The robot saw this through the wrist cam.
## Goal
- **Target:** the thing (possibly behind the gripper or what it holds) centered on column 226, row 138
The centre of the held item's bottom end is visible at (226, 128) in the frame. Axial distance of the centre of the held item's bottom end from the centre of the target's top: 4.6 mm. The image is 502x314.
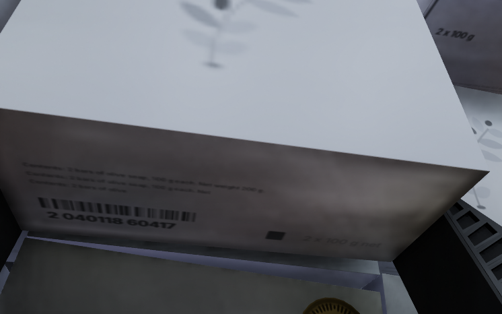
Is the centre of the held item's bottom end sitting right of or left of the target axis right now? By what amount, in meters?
left, 0.0011 m
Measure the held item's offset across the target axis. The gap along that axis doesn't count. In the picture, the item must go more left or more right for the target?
More right
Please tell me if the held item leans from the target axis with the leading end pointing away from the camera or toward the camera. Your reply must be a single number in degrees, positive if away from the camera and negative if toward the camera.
-1
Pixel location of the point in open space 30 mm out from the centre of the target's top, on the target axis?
(247, 76)
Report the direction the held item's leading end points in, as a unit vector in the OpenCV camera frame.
[-0.20, 0.61, 0.77]
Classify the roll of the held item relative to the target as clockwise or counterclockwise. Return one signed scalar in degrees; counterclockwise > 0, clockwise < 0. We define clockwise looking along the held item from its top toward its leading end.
0
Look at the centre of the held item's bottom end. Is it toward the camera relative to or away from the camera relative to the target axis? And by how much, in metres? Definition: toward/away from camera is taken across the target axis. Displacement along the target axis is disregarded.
0.0000 m
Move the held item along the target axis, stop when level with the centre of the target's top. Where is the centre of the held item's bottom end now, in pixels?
(223, 137)
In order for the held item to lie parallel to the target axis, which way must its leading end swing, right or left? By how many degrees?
left, 4 degrees
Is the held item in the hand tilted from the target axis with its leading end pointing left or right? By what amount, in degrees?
right, 4 degrees
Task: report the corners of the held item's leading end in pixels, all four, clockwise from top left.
(99, 26), (349, 67), (391, 262), (20, 230)
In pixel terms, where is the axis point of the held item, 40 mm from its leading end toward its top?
(247, 30)
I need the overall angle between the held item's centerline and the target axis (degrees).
4 degrees
